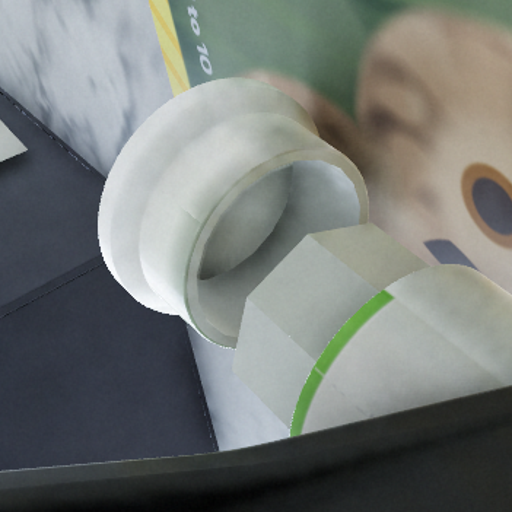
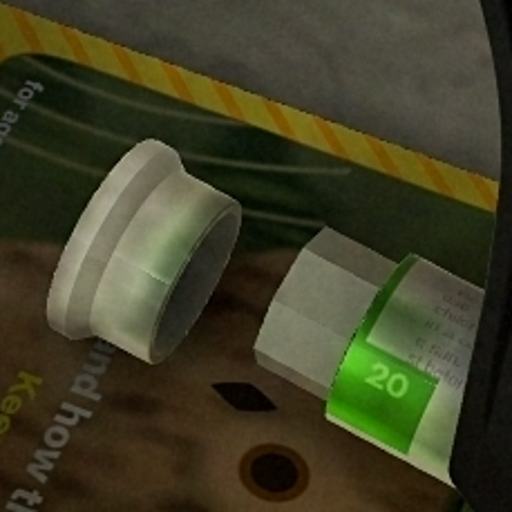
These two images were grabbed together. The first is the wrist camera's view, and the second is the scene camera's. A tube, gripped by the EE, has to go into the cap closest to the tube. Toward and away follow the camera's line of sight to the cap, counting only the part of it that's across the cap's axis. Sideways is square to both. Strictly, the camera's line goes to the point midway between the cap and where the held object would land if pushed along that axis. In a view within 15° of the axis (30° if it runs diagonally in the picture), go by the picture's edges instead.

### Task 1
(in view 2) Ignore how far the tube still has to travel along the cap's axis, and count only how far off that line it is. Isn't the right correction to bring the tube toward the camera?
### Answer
No
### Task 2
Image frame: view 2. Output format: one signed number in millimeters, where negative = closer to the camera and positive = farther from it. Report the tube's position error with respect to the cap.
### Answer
-2.4
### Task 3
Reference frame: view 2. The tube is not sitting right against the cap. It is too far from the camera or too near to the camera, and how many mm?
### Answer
Too near to the camera, by 2.4 mm.
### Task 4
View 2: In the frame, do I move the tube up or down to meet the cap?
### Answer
down
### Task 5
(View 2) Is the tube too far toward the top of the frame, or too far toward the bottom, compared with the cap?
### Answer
Too far toward the top
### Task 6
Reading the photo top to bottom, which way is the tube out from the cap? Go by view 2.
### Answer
Toward the top
